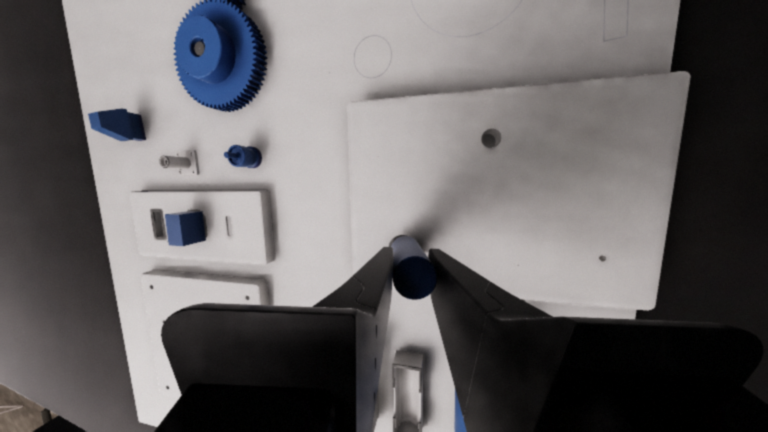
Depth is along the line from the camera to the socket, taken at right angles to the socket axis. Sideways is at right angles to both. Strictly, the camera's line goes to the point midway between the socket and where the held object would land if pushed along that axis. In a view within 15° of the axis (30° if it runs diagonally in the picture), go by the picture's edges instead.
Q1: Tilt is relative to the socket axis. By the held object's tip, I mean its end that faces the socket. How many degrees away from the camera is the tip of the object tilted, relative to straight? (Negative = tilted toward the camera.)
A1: 10°
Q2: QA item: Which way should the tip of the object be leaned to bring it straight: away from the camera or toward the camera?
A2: The tip should be leaned 10° toward the camera.
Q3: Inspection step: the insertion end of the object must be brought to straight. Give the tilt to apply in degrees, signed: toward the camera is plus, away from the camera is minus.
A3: 10°
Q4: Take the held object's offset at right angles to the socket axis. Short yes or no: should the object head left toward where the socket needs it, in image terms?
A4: Yes
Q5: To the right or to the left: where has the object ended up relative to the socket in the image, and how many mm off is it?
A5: To the right, 1.0 mm
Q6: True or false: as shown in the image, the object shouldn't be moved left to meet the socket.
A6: False
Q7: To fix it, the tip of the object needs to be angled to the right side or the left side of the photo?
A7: It needs to be angled to the right side.
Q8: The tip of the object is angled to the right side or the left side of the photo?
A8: It is angled to the left side.
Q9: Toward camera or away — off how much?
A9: 1.3 mm toward the camera.
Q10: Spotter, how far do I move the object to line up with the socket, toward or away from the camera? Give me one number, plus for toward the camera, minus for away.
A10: -1.3 mm
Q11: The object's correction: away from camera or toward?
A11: Away from the camera.
